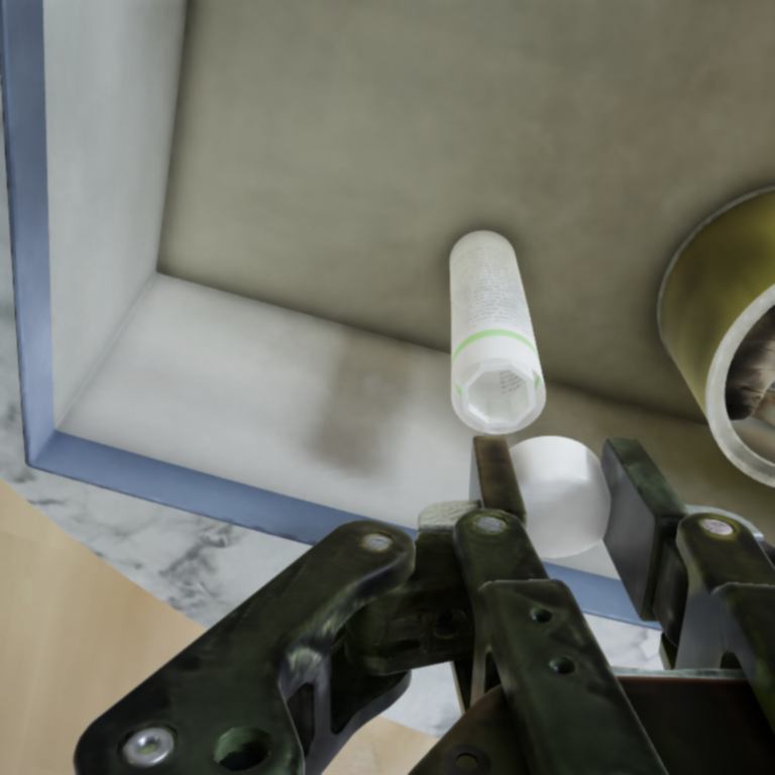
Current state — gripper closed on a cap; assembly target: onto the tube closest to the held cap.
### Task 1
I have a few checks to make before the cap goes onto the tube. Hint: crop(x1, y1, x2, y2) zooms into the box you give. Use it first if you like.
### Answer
crop(410, 330, 670, 590)
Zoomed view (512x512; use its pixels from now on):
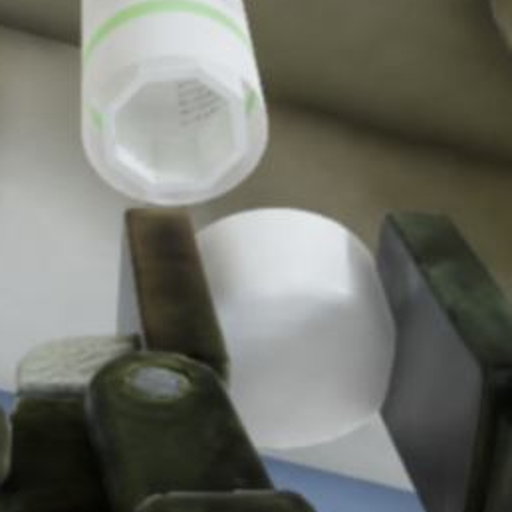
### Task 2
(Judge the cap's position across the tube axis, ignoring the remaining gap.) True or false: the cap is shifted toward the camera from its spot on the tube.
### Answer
False
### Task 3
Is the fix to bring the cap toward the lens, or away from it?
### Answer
Toward the lens, 7.2 mm.
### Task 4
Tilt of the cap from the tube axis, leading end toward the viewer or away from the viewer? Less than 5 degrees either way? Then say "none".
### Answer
none
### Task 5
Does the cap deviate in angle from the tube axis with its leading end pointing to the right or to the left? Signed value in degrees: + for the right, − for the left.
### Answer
-1
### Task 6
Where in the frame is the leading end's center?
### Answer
(270, 293)
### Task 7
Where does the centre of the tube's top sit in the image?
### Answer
(174, 132)
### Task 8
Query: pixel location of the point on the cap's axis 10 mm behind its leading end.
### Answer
(282, 348)
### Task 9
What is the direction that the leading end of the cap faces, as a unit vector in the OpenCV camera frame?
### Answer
[0.05, -0.49, 0.87]
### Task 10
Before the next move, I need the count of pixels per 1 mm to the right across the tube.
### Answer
7.8
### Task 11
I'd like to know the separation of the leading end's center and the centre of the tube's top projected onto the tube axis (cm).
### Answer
2.67 cm
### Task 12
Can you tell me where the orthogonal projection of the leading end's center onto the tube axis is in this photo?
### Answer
(190, 254)
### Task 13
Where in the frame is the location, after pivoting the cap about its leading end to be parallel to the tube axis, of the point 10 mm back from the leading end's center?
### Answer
(281, 349)
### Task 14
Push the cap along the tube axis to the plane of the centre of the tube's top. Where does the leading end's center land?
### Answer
(245, 168)
